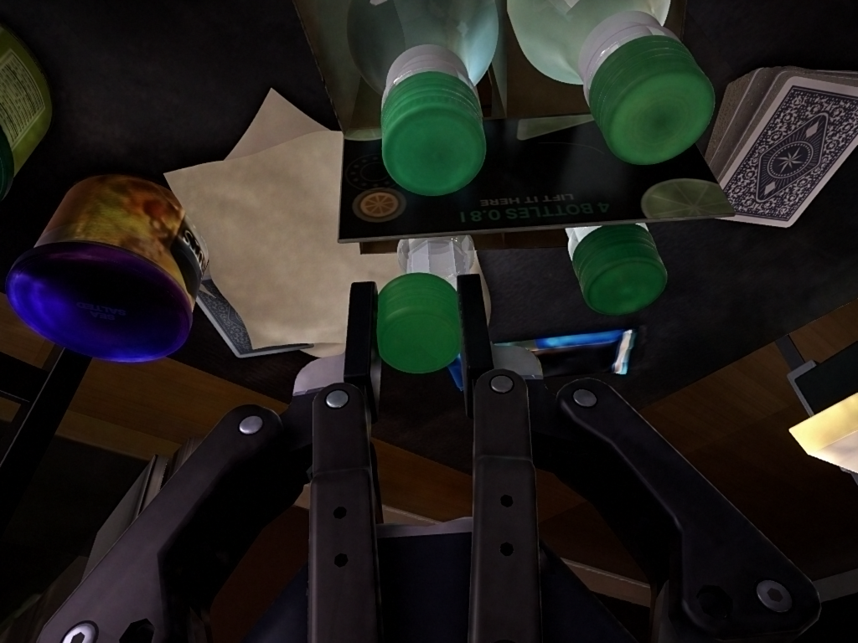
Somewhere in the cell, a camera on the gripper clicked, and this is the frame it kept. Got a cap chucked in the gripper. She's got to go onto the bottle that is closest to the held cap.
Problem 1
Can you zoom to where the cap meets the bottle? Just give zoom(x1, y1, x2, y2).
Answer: zoom(340, 200, 510, 370)
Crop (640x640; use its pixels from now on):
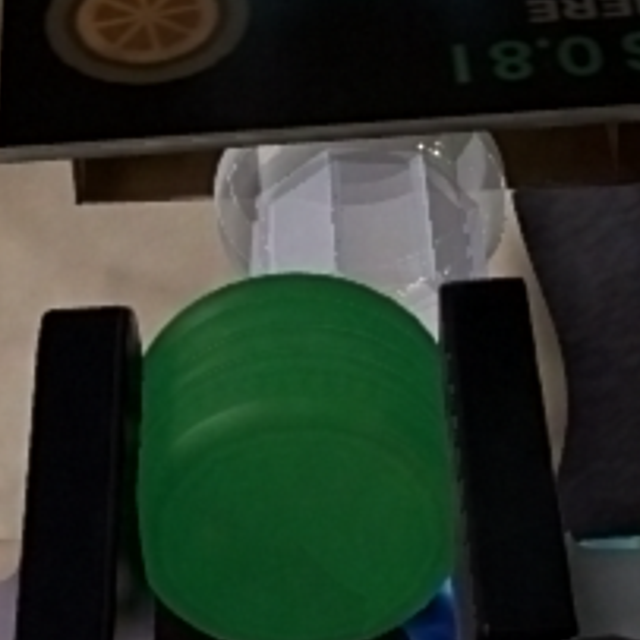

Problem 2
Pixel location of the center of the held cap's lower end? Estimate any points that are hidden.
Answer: (292, 392)

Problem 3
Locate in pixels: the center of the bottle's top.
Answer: (373, 354)

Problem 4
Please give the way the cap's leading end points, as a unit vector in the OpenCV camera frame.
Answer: [-0.04, -0.63, 0.78]

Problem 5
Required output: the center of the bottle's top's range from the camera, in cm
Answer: 17.8 cm

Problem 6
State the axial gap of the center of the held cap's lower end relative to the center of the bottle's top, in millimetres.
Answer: 3.6 mm

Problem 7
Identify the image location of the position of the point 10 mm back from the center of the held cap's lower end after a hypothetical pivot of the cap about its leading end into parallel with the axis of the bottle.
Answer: (297, 486)

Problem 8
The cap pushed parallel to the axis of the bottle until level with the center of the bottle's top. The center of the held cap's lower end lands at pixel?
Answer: (291, 360)

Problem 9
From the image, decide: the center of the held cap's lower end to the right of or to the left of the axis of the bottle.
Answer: Left

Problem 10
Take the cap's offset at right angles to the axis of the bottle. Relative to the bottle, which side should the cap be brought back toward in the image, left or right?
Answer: Right

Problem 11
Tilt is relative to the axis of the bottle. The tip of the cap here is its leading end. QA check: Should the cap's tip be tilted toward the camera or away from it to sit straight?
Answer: The tip should be tilted 9° toward the camera.

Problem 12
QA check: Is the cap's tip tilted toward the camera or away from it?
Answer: The tip is tilted 9° away from the camera.
